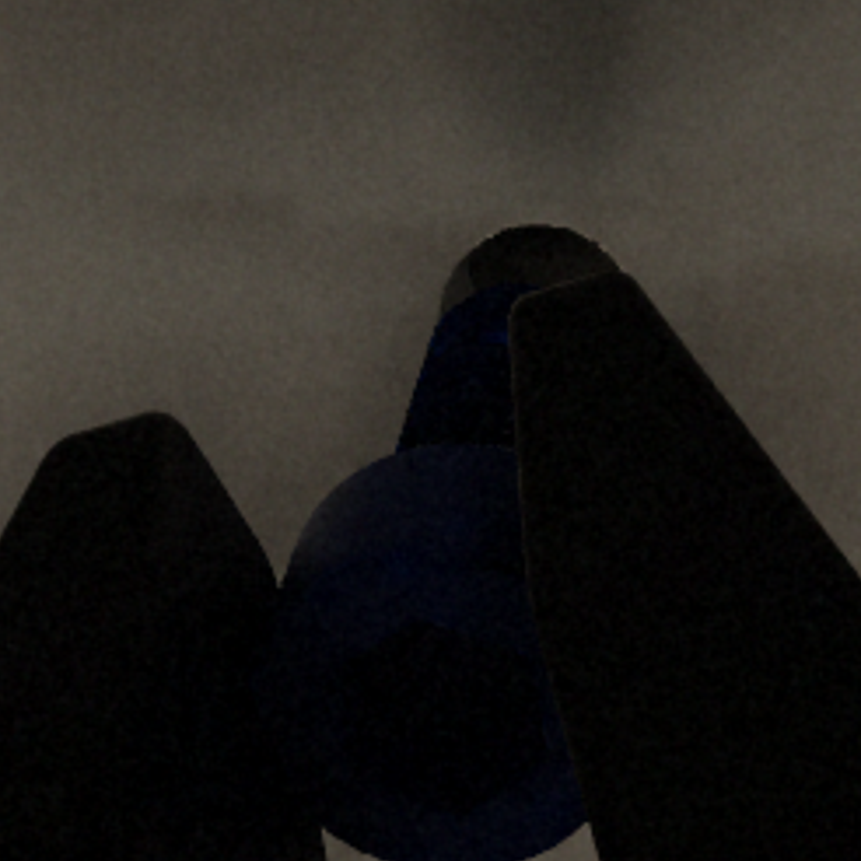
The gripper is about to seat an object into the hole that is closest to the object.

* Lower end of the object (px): [521, 365]
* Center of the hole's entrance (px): [538, 322]
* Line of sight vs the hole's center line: 13.5 degrees
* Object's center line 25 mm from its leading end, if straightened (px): [470, 549]
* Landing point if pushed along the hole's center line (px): [534, 318]
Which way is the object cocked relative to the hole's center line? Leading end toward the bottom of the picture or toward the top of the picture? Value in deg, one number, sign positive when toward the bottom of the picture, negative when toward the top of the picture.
-10.0
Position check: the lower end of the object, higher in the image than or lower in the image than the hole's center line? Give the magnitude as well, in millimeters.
Higher, 0.2 mm
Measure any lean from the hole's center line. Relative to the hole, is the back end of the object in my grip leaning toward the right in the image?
No
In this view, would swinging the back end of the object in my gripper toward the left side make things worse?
Yes
